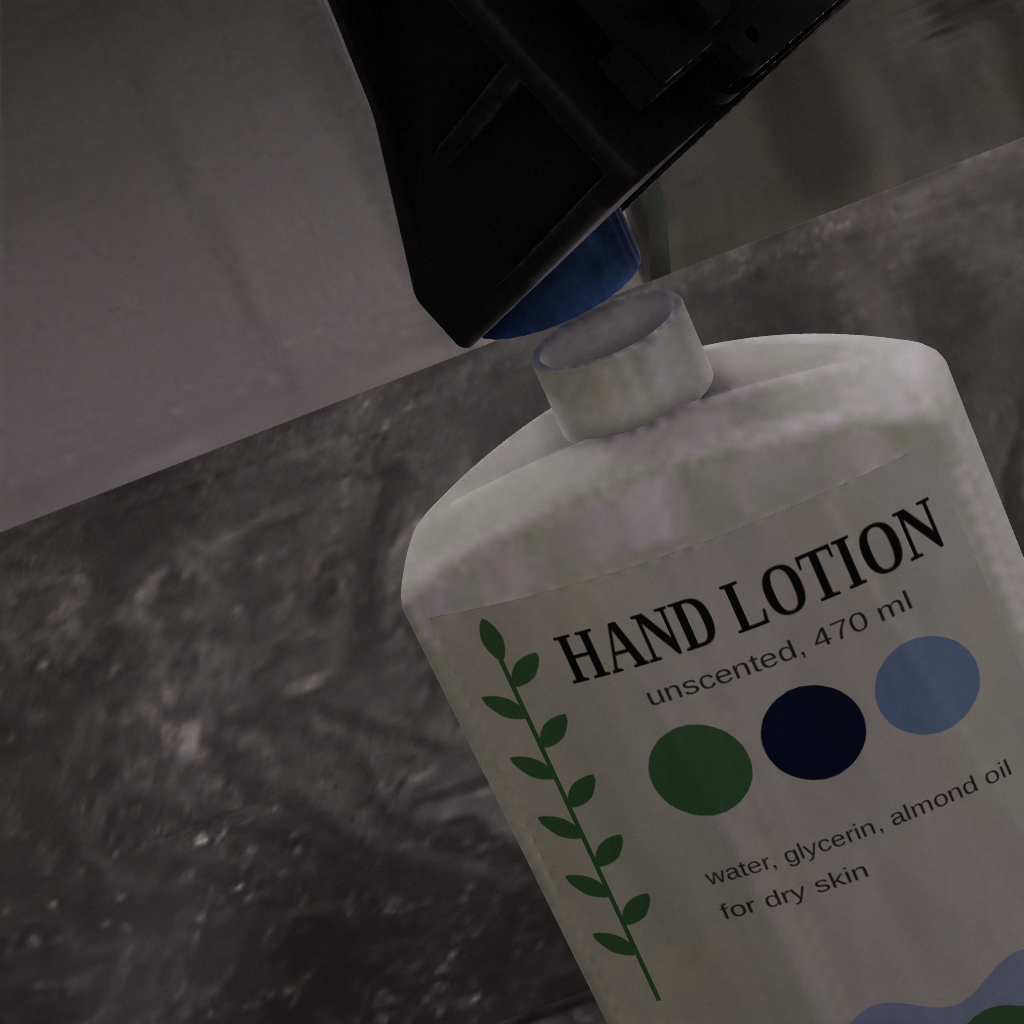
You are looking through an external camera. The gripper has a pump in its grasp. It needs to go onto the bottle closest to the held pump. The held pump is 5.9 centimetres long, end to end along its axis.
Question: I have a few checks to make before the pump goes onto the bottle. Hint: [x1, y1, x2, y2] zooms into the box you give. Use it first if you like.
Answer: [430, 140, 800, 510]
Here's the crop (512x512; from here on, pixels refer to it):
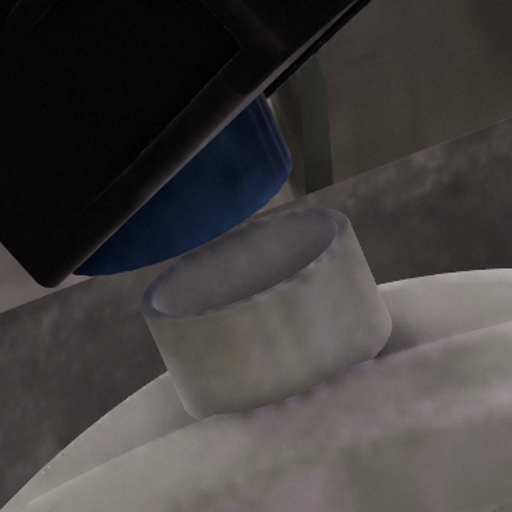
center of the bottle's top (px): [243, 262]
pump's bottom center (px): [175, 214]
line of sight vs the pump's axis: 72°
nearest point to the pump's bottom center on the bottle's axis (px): [219, 206]
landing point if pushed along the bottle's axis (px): [199, 269]
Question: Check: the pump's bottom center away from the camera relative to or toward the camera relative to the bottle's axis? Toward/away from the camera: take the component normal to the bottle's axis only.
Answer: away
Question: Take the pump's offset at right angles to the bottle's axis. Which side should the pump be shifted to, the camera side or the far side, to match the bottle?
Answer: The camera side, 4 mm.
